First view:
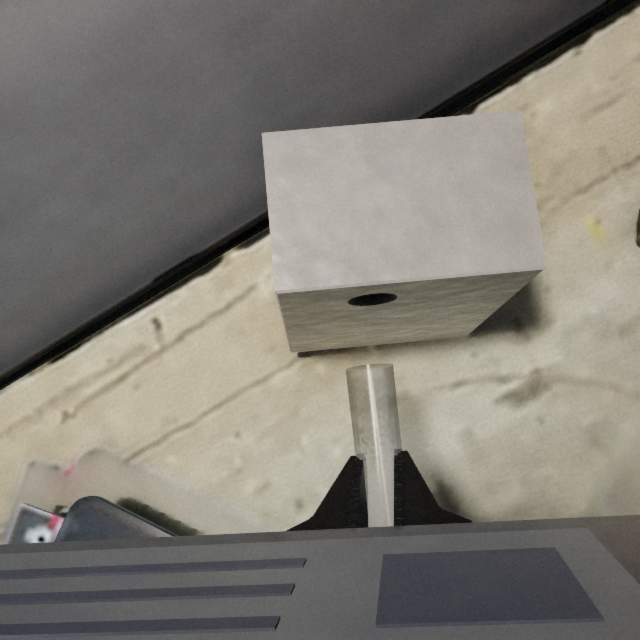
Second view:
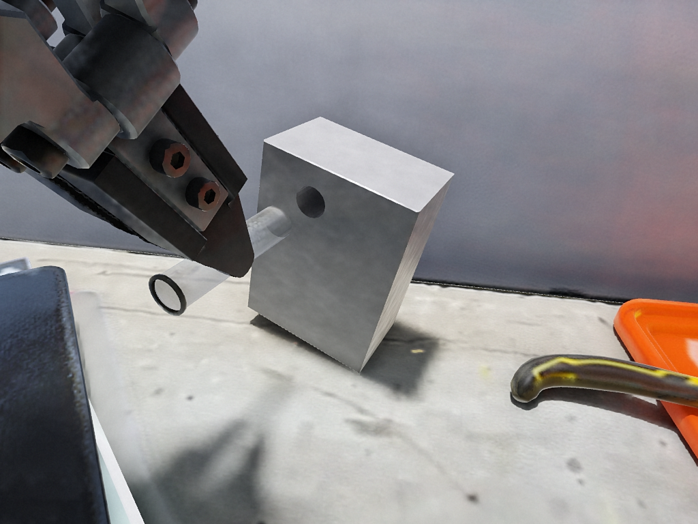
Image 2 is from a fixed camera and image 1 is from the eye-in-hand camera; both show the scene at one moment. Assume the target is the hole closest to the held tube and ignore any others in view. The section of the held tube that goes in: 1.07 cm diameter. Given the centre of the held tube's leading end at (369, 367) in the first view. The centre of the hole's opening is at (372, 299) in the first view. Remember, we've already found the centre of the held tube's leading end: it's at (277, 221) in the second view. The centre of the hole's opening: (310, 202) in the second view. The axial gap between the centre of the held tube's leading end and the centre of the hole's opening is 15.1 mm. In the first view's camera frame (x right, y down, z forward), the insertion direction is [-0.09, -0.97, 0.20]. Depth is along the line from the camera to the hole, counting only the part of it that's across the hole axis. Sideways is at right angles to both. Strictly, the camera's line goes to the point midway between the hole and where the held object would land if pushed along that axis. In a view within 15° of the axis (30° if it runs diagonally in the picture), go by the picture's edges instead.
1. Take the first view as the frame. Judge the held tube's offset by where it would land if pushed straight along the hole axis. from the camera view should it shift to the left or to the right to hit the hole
to the right

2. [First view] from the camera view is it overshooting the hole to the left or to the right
to the left

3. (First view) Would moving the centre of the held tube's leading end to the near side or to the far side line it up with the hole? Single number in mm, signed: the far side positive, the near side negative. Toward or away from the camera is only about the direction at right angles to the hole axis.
-1.6

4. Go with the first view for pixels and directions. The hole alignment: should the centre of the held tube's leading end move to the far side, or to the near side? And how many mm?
1.6 mm to the near side

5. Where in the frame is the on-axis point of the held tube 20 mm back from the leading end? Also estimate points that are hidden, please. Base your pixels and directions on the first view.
(379, 457)

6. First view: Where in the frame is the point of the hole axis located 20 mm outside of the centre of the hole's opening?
(382, 386)

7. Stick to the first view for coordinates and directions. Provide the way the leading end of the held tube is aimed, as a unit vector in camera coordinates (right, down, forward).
[-0.10, -0.97, 0.20]

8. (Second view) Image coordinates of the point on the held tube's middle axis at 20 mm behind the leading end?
(234, 250)

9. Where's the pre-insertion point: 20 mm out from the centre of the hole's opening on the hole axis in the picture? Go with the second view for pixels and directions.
(274, 226)

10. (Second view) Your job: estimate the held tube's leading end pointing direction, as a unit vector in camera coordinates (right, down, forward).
[0.47, -0.47, 0.75]

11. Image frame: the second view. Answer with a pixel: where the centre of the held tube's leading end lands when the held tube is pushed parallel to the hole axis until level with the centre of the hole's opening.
(303, 204)

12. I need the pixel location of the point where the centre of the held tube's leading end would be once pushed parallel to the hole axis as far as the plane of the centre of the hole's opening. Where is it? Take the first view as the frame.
(362, 302)
